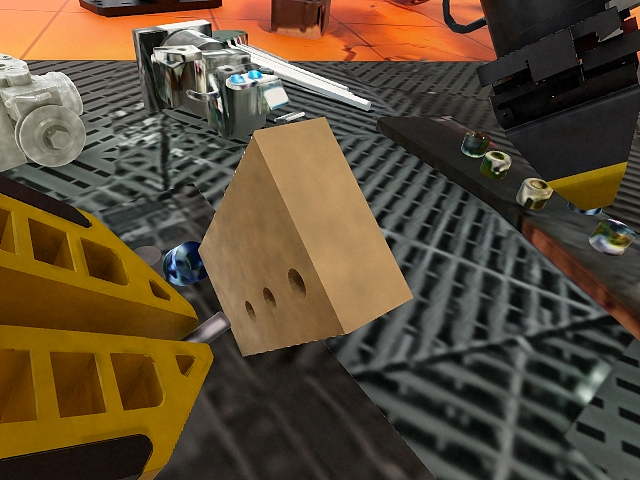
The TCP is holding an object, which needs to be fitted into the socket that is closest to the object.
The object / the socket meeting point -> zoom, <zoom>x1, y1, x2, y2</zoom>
<zoom>180, 220, 330, 370</zoom>
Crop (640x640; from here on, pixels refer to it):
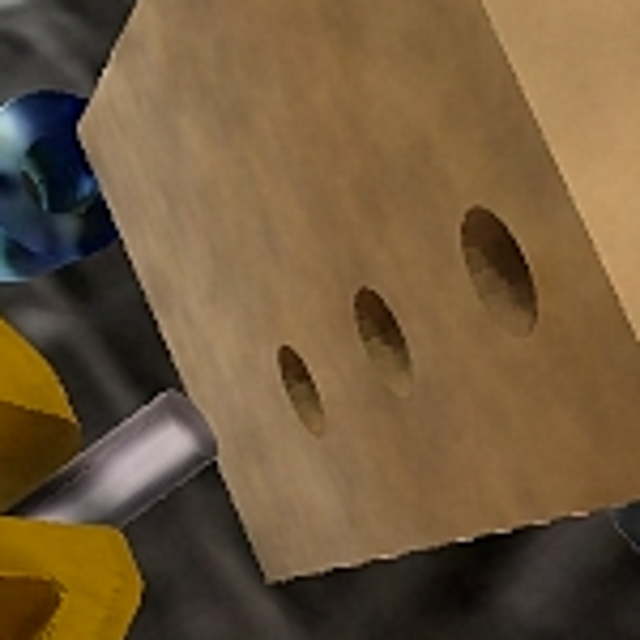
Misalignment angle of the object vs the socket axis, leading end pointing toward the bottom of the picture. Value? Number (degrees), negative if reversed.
-12
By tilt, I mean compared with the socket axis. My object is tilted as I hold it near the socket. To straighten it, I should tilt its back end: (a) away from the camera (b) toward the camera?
b
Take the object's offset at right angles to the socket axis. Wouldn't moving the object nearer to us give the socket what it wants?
No
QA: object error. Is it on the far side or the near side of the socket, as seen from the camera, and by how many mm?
Near side, 2.5 mm
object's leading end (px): (192, 423)
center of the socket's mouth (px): (383, 341)
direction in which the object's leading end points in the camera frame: [0.81, -0.59, -0.03]
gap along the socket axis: 14.0 mm
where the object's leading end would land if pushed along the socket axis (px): (394, 334)
